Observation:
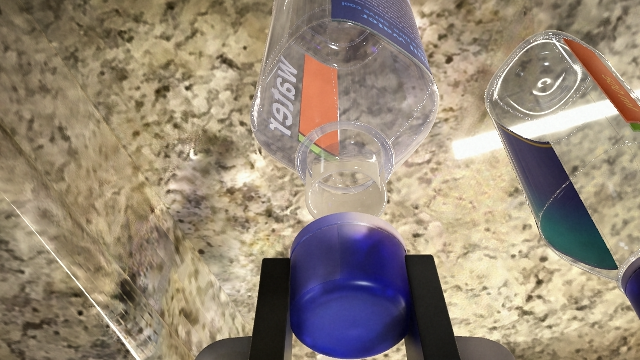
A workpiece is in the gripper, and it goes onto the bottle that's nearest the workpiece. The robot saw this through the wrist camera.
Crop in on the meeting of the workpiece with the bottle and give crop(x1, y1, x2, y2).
crop(200, 60, 500, 360)
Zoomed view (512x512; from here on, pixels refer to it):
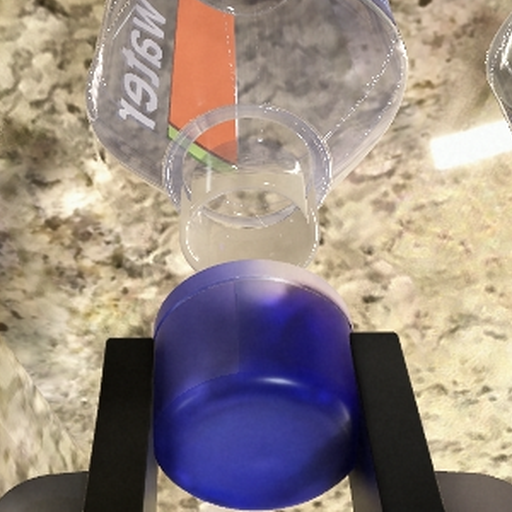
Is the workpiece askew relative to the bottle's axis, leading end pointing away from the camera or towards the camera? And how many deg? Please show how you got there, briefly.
Leading end at (252, 333)
20 mm back along its center line: (257, 435)
If it were straight, that would be at (256, 435)
The difference has a component of 0.2 px away from the camera
At about 4.72 px/mm, that's 0.2 / 4.72 = 0.0 mm
Its tail end leans asin(0.0 / 20) = 0° that way
Final answer: 0°
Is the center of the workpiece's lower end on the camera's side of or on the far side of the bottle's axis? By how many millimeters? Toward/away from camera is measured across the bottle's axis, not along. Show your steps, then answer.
Leading end at (252, 333), bottle at (249, 238)
Gap along the axis ≈ 26.9 mm
Pushed straight on, it lands at (248, 225)
Its miss has a component of 12.2 px towards the camera
Scale that way ≈ 4.39 px/mm
Offset = 12.2 / 4.39 = 2.8 mm
Final answer: camera's side, 2.8 mm
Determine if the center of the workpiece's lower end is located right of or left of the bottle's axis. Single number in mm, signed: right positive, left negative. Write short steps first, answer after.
Leading end at (252, 333), bottle at (249, 238)
Gap along the axis ≈ 26.9 mm
Pushed straight on, it lands at (248, 225)
Its miss has a component of 0.3 px left
Scale that way ≈ 5.63 px/mm
Offset = 0.3 / 5.63 = 0.1 mm
Final answer: -0.1
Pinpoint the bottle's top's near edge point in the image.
(247, 180)
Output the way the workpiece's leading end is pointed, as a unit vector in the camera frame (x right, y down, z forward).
[0.00, -0.60, 0.80]
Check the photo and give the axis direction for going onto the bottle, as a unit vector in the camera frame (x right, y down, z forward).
[0.01, -0.60, 0.80]
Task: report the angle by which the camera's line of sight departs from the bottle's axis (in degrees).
39°
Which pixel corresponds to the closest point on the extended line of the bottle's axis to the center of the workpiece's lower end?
(253, 346)
